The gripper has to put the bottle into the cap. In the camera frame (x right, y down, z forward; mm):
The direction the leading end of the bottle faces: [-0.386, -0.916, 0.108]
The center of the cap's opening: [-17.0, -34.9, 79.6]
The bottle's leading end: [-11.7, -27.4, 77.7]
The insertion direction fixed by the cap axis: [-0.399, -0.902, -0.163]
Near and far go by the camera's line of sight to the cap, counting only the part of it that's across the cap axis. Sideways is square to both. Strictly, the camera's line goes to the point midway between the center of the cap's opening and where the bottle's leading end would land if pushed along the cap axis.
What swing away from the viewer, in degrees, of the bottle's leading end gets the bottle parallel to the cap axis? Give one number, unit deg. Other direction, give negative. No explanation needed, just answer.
-16
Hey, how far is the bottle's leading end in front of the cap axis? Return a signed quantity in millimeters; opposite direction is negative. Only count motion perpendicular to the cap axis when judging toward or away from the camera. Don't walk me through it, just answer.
+3
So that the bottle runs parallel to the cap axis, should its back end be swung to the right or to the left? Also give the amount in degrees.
right, 1°
